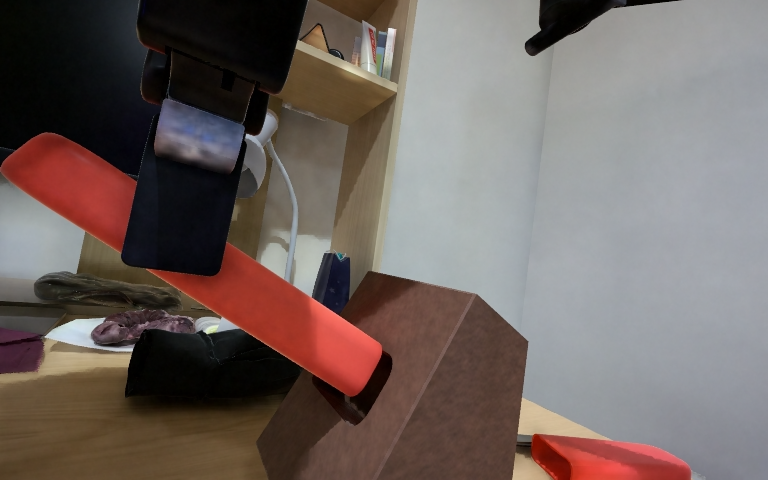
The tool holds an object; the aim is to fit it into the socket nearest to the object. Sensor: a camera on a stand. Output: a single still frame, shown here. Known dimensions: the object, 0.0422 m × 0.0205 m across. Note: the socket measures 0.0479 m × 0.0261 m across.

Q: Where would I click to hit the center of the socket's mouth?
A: [348, 370]
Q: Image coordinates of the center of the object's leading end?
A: [345, 359]
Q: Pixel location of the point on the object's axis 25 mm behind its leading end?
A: [294, 326]
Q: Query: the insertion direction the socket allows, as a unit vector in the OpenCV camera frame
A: [0.69, 0.60, 0.41]
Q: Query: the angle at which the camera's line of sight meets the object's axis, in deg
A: 60
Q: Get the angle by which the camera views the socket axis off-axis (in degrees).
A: 58
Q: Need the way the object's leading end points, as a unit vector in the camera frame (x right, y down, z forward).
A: [0.69, 0.60, 0.40]
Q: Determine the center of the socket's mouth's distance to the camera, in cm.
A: 14.4 cm
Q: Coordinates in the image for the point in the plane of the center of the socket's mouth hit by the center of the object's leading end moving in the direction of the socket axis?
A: [349, 361]
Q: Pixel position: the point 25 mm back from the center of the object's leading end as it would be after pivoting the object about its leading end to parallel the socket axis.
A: [294, 327]
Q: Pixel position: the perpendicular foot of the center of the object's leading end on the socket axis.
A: [344, 368]
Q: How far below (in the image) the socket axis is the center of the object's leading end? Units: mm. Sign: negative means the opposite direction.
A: -2.9
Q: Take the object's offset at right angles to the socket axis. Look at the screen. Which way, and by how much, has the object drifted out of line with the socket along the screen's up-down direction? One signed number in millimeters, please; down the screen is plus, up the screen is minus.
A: -2.9 mm
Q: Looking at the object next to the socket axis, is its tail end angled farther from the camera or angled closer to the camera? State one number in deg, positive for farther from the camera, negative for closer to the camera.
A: 1
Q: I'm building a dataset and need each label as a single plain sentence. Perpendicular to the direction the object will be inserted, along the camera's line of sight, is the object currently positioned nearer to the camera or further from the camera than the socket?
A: It is positioned further from the camera.
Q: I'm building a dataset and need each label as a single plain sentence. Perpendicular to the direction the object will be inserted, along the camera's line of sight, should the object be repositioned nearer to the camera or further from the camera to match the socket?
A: It should be repositioned nearer to the camera.
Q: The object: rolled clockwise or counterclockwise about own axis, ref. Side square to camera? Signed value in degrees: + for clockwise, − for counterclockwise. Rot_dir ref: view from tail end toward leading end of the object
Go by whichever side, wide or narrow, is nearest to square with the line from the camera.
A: -3
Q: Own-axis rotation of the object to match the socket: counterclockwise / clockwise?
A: clockwise
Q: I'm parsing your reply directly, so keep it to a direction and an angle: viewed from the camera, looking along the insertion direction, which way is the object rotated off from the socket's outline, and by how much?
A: counterclockwise 6°
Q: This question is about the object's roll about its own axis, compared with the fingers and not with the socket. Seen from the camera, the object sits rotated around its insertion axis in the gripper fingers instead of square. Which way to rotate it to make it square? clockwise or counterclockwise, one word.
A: clockwise
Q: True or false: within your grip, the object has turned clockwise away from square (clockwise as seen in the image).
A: False
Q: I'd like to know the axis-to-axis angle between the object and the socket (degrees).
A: 1
